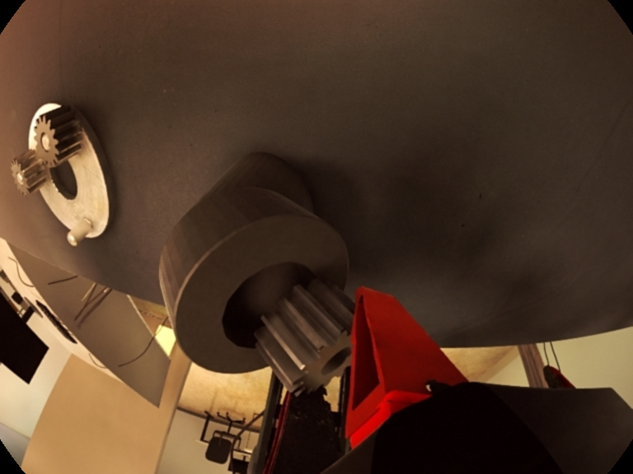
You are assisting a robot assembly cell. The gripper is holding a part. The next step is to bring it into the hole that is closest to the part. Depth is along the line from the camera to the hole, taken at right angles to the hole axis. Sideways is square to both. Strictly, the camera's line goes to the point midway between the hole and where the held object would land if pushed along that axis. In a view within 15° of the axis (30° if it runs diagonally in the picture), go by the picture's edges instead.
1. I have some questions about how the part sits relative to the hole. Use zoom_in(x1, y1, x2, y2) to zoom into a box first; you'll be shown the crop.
zoom_in(140, 150, 390, 400)
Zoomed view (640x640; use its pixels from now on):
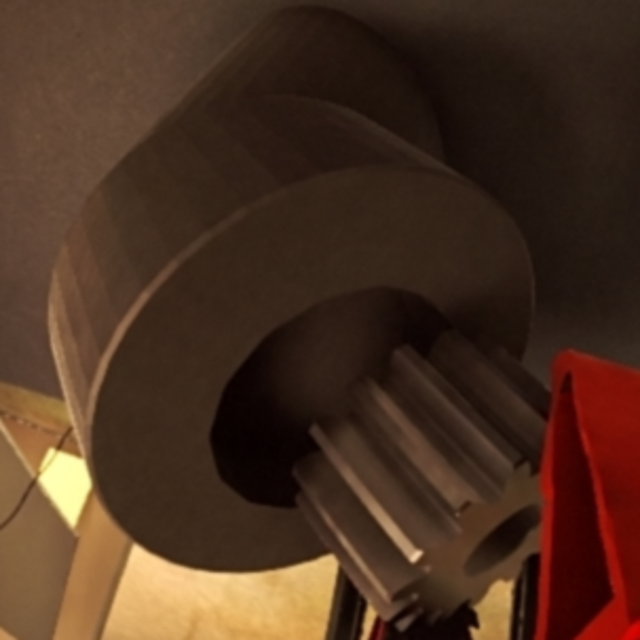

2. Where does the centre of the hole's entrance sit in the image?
(343, 408)

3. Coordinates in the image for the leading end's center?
(404, 432)

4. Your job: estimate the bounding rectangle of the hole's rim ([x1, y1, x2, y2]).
[211, 285, 455, 507]

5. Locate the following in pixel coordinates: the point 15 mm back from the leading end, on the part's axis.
(461, 494)

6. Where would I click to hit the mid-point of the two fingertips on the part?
(480, 465)

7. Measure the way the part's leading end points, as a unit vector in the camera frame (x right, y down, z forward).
[-0.61, -0.48, 0.63]

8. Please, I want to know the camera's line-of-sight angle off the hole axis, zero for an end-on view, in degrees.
51

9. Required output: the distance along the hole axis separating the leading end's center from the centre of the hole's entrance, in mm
3.0

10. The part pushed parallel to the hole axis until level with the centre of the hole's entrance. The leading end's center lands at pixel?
(394, 421)

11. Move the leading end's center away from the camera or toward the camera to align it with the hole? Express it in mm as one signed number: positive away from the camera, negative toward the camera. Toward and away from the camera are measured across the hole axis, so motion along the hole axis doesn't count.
-11.5

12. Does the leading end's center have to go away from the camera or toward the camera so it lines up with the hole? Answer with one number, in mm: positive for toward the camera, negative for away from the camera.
11.5

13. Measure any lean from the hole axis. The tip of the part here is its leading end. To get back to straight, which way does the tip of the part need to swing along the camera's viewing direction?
Away from the camera

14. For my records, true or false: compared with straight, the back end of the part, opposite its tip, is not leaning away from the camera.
False

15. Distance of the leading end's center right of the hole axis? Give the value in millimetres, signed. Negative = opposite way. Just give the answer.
5.0

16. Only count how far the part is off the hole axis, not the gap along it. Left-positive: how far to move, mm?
5.0 mm

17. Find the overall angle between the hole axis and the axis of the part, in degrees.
4
